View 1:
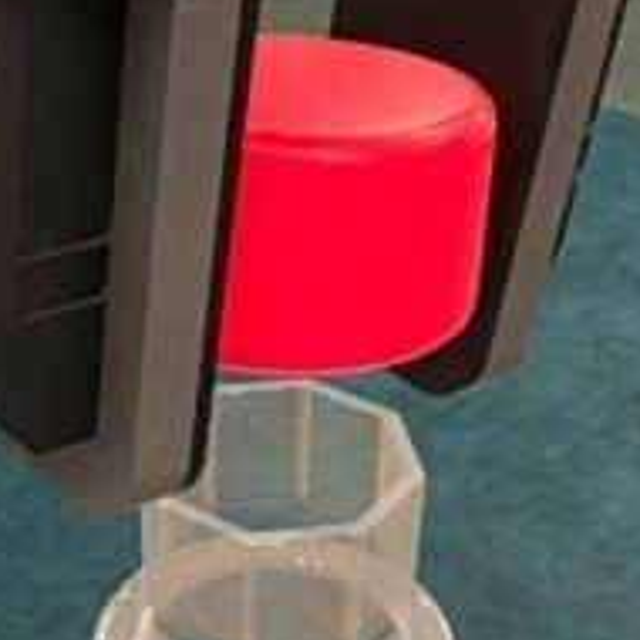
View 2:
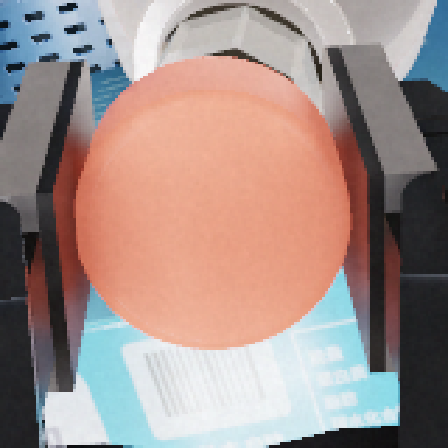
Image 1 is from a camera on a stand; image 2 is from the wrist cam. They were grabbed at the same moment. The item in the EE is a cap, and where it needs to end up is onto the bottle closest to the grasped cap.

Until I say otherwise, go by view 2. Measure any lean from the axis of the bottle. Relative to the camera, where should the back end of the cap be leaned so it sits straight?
Away from the camera

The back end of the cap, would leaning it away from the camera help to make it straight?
Yes

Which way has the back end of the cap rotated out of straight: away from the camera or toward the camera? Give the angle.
Toward the camera, 6.8°

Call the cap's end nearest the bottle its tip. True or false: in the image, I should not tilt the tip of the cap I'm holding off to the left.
True

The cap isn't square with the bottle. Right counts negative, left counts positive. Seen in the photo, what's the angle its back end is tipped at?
-4.8°

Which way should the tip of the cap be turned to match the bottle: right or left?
Right
